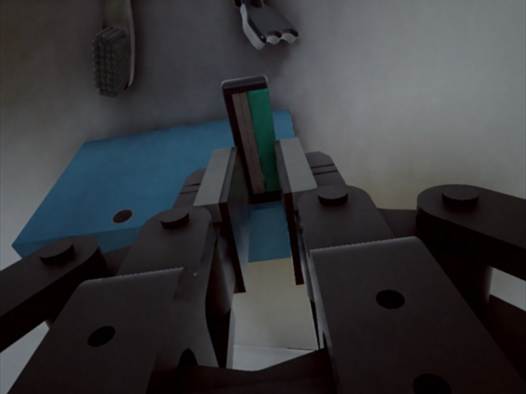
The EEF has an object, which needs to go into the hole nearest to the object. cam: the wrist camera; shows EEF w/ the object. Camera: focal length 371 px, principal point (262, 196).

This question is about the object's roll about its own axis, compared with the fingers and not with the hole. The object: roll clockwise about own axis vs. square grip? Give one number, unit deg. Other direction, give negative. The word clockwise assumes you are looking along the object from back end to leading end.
+1

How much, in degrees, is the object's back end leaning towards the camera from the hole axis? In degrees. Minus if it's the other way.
+7

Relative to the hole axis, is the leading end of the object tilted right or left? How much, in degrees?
1 deg left
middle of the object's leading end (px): (265, 192)
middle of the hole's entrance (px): (265, 196)
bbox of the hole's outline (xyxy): [245, 187, 285, 204]
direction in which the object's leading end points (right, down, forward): [0.14, 0.69, 0.71]
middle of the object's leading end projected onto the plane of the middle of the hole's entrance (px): (265, 195)
